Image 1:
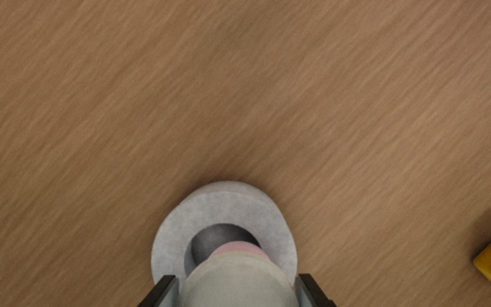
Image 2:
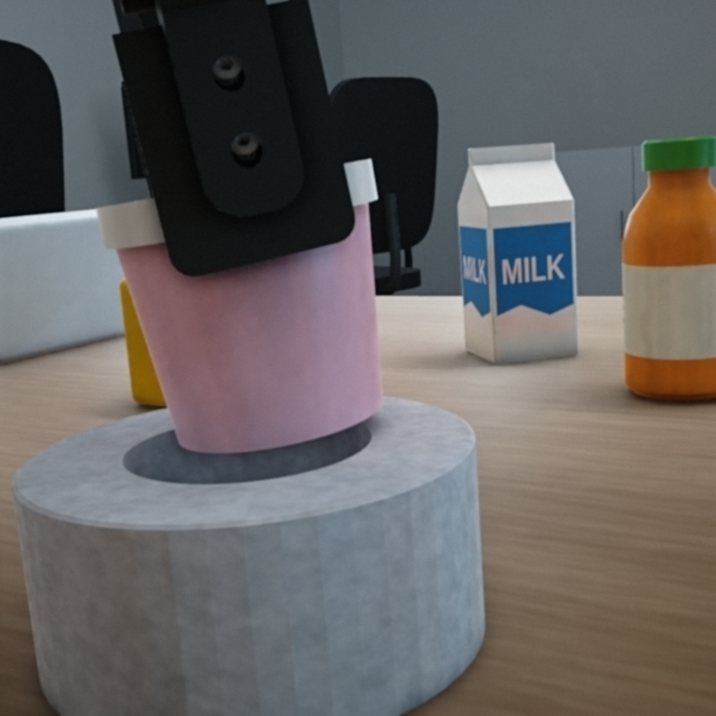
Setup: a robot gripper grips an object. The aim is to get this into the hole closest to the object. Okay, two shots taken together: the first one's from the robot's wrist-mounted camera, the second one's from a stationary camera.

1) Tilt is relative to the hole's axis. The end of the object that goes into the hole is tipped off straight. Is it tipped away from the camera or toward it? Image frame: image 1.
away
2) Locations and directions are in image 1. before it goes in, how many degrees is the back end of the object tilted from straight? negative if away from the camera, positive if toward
+6°
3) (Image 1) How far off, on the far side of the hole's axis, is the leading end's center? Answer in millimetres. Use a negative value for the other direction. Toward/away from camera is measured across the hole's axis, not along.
7.0
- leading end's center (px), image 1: [238, 277]
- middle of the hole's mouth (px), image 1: [223, 262]
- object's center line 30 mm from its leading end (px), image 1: [237, 300]
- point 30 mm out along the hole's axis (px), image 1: [219, 288]
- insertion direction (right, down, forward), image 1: [0.00, -0.04, 1.00]
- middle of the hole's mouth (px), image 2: [248, 444]
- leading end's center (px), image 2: [281, 418]
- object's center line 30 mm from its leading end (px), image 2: [254, 280]
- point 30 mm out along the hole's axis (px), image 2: [234, 297]
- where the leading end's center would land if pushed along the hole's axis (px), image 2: [282, 428]
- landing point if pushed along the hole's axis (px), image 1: [238, 275]
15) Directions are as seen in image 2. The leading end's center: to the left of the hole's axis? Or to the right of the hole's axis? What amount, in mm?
right, 7.3 mm
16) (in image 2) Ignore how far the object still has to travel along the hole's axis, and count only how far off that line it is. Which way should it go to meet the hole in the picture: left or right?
Left
